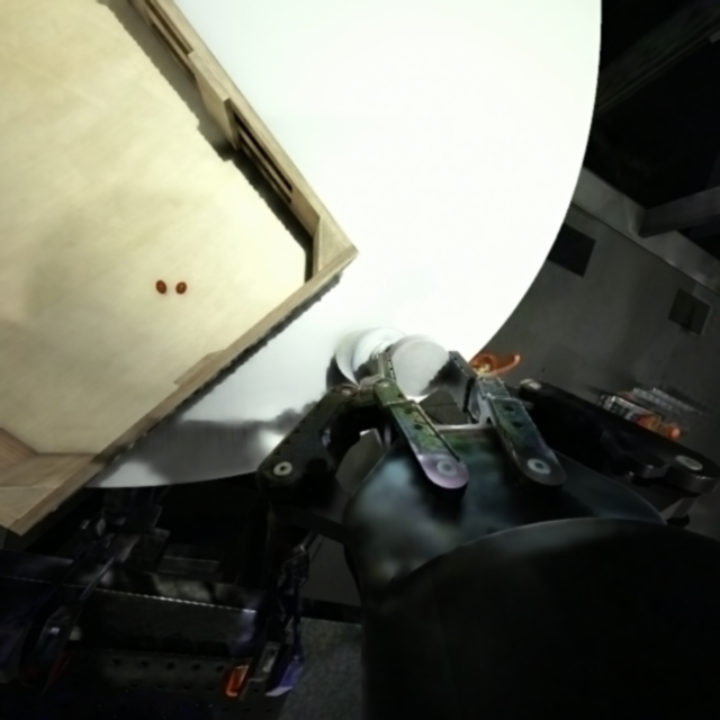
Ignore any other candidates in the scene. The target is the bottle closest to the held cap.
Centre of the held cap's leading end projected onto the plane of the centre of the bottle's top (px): (408, 360)

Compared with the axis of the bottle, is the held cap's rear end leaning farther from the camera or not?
No

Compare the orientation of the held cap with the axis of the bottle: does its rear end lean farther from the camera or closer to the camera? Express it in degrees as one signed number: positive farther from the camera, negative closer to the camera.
-10
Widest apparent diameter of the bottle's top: 50 px
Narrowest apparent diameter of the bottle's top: 45 px
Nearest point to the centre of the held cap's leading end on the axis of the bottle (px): (407, 369)

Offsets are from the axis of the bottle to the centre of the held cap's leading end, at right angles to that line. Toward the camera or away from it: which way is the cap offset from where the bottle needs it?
Away

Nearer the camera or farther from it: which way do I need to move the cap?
Nearer the camera.
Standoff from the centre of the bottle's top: 10.5 mm
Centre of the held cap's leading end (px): (415, 362)
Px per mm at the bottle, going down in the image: 1.4
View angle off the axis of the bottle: 26°

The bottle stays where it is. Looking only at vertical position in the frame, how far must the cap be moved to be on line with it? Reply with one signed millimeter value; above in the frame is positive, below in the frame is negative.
-5.7 mm

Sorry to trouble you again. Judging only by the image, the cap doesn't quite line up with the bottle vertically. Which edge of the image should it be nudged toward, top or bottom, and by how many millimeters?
Bottom, 5.7 mm
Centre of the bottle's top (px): (400, 367)
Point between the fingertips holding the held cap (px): (415, 365)

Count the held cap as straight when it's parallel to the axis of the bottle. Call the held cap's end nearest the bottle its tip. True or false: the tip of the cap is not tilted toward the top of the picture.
False

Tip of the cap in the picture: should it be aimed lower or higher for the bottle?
lower
